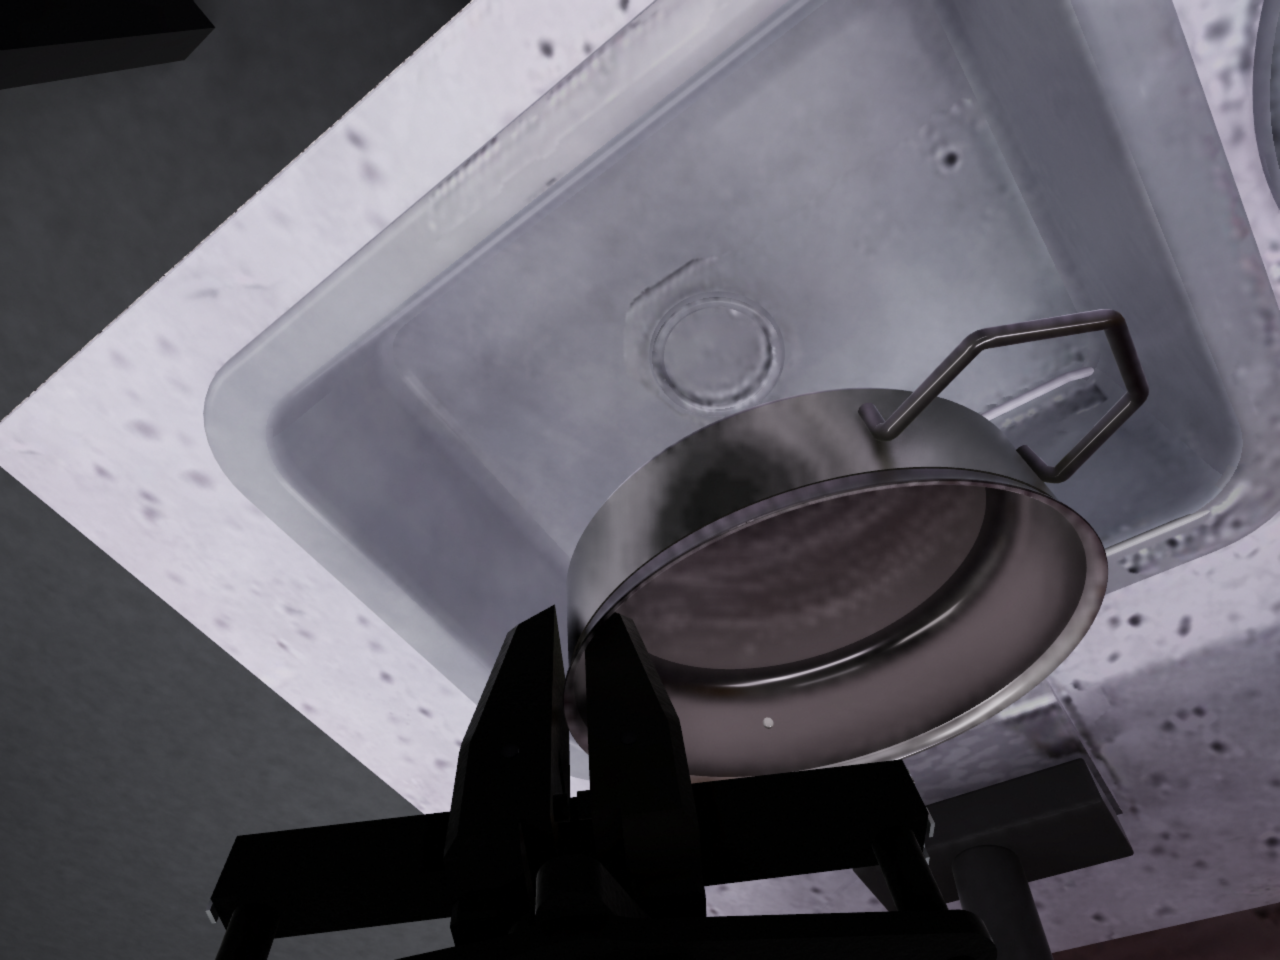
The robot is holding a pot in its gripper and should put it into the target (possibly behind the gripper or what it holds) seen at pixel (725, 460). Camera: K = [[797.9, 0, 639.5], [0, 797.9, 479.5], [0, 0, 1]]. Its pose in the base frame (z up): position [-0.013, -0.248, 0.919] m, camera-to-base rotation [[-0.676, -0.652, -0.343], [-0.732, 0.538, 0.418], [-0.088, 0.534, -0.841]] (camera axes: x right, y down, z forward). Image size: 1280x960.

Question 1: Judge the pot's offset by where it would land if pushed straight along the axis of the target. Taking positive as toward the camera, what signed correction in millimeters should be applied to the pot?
-1.4 mm
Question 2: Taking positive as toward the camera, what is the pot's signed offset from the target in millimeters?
+1.4 mm
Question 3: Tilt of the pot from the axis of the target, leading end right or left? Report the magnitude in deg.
12° left
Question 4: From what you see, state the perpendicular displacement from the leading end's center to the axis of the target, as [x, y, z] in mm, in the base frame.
[6.7, 11.8, 0.0]
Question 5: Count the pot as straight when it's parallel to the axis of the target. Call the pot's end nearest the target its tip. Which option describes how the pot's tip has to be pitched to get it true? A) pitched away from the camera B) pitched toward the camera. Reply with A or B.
A
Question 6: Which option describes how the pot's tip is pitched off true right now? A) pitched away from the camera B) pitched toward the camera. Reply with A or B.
B
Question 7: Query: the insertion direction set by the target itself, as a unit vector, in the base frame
[0.00, 0.00, -1.00]
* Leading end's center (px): (790, 557)
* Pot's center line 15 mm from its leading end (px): (812, 616)
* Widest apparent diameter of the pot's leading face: 457 px
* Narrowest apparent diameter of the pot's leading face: 269 px
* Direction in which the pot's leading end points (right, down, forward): [-0.15, -0.70, 0.70]
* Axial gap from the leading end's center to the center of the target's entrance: 43.7 mm
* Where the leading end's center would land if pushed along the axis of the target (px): (778, 452)
